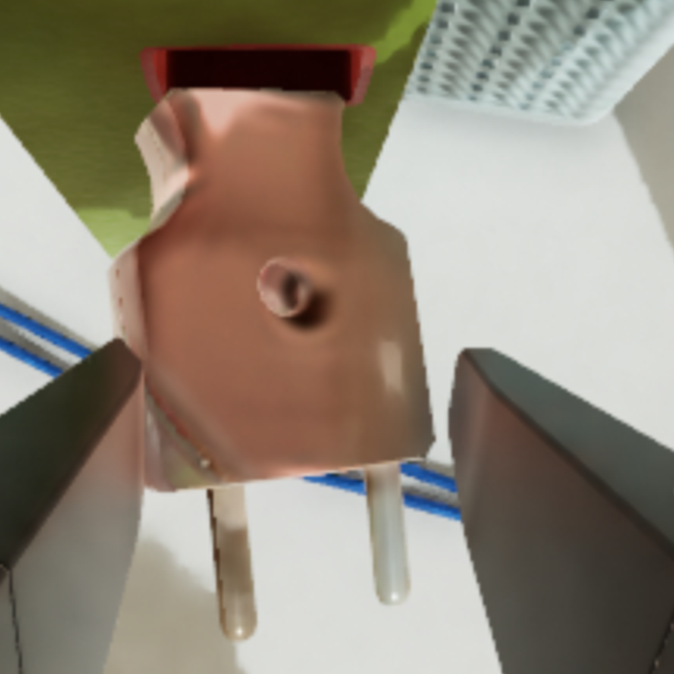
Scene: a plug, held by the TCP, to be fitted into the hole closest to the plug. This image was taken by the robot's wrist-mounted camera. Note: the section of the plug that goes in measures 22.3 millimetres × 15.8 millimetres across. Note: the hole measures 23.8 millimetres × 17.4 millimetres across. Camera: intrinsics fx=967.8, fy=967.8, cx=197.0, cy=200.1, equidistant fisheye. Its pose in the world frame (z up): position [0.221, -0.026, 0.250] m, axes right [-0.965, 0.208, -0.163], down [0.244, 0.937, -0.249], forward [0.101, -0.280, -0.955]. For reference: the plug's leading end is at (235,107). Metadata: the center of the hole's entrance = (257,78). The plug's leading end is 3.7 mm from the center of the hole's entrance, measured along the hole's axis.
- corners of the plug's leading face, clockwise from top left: (160,81), (347,84), (298,130), (129,130)
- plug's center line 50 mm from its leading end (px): (289,546)
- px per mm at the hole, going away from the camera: 3.1
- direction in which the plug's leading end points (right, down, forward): [-0.11, -0.96, 0.26]
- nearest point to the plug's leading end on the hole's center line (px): (258,107)
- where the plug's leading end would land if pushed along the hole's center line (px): (235,78)
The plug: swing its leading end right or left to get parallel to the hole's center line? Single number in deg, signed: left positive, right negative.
-7
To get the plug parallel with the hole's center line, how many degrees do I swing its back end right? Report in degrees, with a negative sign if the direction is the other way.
-7
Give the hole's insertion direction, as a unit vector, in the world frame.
[-0.22, -0.98, 0.00]
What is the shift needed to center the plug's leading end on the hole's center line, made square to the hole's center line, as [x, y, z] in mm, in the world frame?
[-2.5, 0.6, -0.3]
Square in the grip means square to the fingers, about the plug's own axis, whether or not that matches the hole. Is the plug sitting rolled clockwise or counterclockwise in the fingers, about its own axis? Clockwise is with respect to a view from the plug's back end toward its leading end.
clockwise
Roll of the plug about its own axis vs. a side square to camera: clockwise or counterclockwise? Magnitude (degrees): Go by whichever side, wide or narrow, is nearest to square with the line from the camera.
clockwise, 21°
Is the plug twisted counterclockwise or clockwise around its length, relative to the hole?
clockwise
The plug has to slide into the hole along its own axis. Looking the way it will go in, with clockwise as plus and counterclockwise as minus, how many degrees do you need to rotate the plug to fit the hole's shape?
-20°
